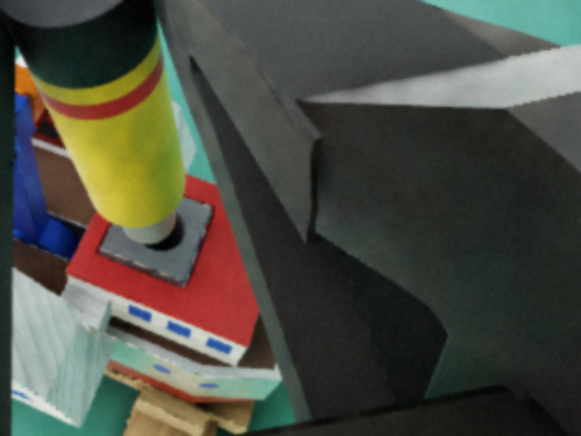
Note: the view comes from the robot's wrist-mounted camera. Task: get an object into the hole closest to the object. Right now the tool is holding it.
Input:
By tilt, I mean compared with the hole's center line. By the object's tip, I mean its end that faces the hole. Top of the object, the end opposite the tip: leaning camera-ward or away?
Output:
Camera-ward

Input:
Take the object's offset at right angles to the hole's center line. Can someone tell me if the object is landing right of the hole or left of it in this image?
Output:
It's landing left of it.

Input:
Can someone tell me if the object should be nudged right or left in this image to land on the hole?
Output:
It should be nudged right.

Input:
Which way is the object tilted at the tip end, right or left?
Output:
Right

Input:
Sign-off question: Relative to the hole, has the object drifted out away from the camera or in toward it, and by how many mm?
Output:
In toward the camera, 9 mm
